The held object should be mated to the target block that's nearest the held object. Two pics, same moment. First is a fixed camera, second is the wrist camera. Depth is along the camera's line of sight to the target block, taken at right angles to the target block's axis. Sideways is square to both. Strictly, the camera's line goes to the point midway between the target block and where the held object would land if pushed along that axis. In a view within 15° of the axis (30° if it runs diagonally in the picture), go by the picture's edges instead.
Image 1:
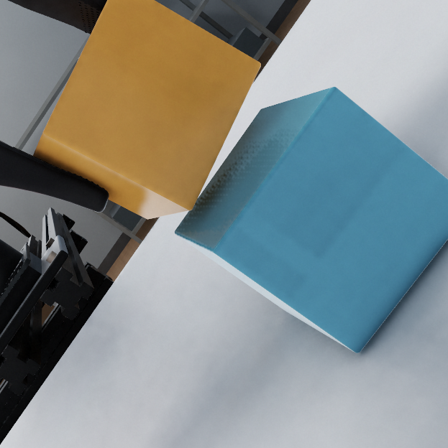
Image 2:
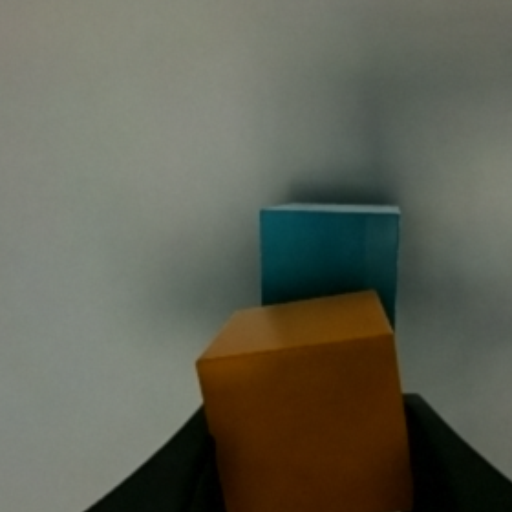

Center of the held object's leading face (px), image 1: [199, 150]
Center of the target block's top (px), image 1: [240, 169]
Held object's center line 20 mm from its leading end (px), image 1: [135, 115]
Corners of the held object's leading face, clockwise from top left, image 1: [204, 104], [264, 62], [192, 211], [148, 220]
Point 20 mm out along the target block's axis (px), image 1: [172, 119]
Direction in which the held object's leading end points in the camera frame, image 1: [0.89, 0.44, 0.16]
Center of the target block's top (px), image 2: [327, 280]
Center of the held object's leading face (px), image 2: [315, 365]
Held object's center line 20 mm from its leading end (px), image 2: [312, 396]
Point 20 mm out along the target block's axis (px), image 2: [315, 297]
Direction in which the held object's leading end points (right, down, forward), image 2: [-0.01, -0.17, 0.98]
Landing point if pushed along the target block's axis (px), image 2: [319, 358]
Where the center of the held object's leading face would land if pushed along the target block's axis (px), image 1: [216, 163]
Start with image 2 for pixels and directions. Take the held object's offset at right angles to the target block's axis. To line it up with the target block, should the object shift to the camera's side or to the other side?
the camera's side
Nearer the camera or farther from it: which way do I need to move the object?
Nearer the camera.
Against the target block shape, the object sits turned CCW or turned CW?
CCW
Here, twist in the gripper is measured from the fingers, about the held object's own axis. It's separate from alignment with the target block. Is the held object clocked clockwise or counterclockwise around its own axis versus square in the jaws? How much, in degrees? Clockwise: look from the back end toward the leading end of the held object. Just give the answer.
10° counterclockwise
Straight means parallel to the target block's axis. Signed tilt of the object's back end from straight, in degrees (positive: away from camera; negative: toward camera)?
-4°
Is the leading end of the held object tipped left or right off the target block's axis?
Left
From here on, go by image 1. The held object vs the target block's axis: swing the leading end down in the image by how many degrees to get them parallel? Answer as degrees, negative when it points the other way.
7
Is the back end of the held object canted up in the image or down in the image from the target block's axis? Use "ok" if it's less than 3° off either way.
Down
